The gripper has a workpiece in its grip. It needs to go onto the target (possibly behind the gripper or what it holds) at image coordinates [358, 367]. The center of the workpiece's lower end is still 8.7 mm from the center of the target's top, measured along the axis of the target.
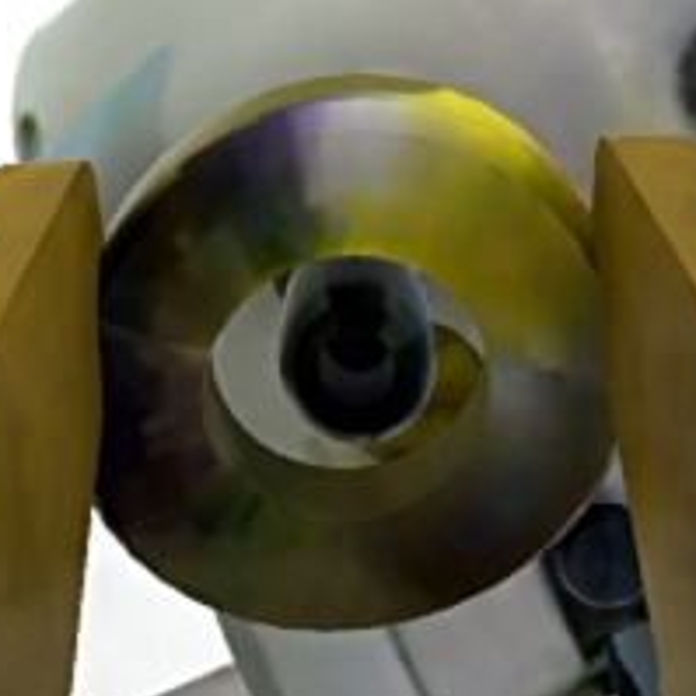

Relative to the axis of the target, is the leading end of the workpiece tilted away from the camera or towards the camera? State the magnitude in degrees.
Towards, 11°
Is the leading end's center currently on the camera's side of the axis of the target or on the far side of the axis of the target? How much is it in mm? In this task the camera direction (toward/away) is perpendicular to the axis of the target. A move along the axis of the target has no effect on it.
Camera's side, 5 mm
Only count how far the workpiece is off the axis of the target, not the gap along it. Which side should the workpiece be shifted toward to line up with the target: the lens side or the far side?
the far side
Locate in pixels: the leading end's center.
[341, 338]
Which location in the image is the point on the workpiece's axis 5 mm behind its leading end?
[342, 385]
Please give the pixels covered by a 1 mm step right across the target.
14.2
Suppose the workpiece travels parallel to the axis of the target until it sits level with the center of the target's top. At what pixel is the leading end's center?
[342, 290]
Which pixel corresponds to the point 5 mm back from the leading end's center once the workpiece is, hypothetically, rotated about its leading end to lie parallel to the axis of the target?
[341, 369]
